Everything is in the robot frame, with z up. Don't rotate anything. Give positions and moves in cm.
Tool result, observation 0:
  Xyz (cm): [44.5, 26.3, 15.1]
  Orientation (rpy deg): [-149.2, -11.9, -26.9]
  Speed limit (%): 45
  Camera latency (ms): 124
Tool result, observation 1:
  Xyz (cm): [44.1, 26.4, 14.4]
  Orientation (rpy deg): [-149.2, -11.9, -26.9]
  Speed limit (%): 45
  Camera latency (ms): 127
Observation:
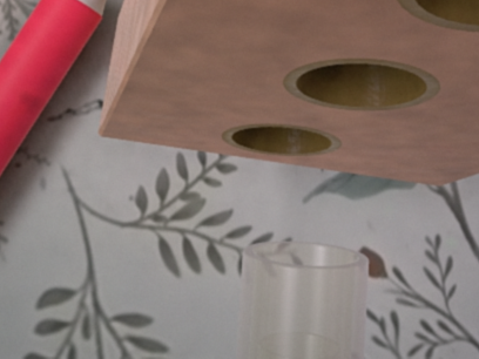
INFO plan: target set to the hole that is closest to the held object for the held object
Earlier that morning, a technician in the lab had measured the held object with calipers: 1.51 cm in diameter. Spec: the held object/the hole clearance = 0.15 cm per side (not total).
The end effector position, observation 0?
[44.5, 26.3, 15.1]
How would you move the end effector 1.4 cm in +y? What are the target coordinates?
[44.1, 27.8, 14.4]
